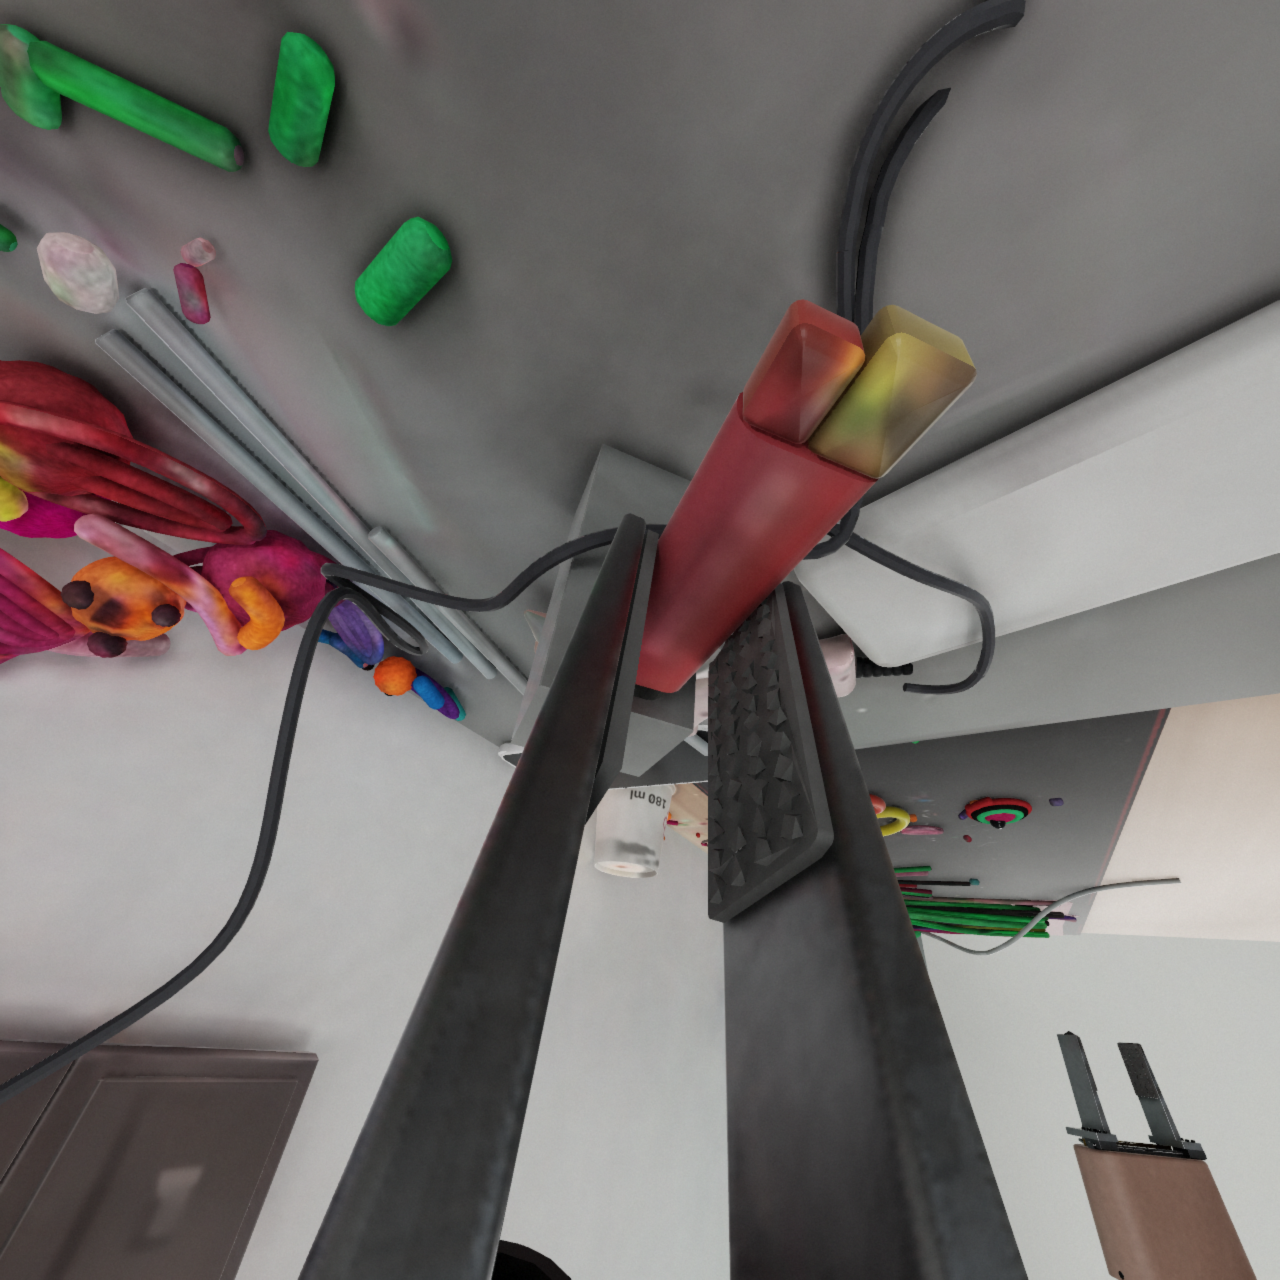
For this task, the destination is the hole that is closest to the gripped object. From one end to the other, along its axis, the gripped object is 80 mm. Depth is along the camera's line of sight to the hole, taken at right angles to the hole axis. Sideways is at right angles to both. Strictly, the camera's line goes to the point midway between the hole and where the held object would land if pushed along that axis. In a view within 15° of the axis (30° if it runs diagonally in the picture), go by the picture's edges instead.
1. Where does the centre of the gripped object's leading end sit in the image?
(640, 666)

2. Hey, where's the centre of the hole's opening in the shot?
(622, 667)

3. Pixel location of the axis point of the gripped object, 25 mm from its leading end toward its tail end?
(684, 607)

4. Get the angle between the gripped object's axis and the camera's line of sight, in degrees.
34

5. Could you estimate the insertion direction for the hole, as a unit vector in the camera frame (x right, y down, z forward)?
[-0.38, 0.52, 0.77]

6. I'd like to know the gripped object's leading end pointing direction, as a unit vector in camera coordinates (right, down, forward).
[-0.33, 0.49, 0.80]

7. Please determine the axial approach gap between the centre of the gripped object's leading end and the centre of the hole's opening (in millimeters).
4.5

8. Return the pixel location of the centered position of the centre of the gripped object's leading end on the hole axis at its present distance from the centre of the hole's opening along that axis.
(628, 657)

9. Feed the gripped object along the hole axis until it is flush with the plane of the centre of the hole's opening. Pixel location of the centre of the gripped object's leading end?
(633, 675)

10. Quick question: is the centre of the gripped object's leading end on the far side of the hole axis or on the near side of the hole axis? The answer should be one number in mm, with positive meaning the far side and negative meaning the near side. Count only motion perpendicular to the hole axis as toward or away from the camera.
0.0

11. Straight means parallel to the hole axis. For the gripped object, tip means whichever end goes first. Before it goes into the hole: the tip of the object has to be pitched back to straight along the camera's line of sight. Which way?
Toward the lens

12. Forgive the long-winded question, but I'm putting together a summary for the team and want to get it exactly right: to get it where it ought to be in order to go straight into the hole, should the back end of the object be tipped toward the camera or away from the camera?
Away

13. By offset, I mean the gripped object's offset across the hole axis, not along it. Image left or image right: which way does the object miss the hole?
Image right

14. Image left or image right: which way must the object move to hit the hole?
Image left

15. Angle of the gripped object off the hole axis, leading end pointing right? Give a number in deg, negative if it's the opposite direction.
1

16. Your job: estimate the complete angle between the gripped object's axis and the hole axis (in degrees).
4
